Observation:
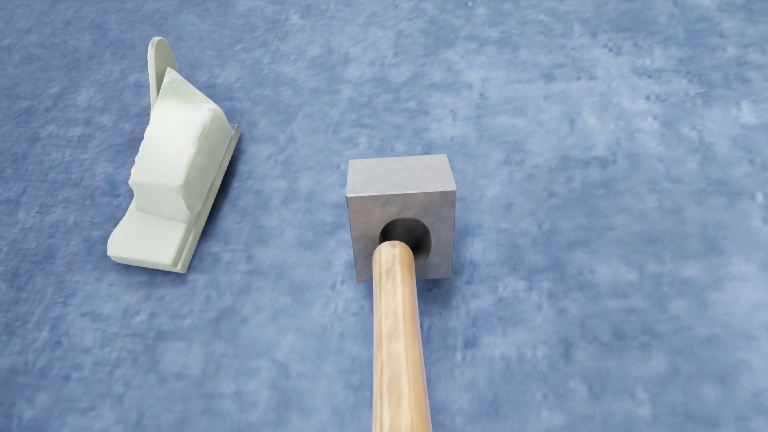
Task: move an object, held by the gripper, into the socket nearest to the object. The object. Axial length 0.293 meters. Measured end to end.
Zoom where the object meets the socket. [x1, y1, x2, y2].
[240, 152, 520, 432]
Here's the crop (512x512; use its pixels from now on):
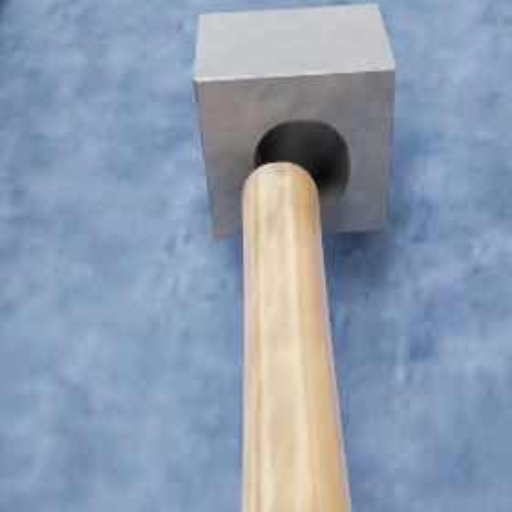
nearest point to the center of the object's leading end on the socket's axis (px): (302, 175)
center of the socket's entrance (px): (302, 168)
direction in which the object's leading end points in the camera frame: [-0.02, -0.57, 0.82]
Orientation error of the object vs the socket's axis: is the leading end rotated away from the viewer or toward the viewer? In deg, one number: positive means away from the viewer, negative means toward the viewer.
1
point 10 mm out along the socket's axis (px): (304, 193)
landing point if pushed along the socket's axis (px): (280, 190)
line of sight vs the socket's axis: 40°
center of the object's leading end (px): (280, 197)
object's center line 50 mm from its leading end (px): (288, 349)
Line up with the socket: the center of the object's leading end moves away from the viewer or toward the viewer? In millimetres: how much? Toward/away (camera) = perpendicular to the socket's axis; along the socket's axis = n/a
toward, 7.1 mm
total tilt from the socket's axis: 1°
